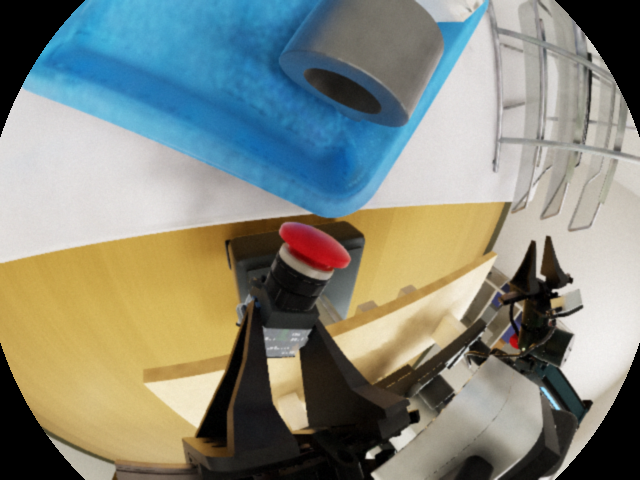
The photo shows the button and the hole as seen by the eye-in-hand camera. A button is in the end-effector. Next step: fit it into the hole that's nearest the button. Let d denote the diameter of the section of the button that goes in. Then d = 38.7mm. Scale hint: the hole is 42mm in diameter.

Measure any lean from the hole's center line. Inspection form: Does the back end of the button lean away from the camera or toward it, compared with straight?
The back end leans 5° toward the camera.

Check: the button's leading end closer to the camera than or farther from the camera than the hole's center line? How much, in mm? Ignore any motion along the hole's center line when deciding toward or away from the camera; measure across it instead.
Closer, 3 mm
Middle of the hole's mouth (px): (342, 92)
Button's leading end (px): (321, 233)
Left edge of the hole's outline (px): (303, 75)
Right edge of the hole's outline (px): (380, 112)
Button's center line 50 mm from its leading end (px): (280, 310)
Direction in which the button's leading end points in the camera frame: [0.46, -0.86, -0.21]
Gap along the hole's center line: 68 mm
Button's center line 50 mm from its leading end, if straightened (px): (281, 306)
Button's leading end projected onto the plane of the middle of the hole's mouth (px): (385, 113)
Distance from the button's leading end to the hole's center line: 24 mm
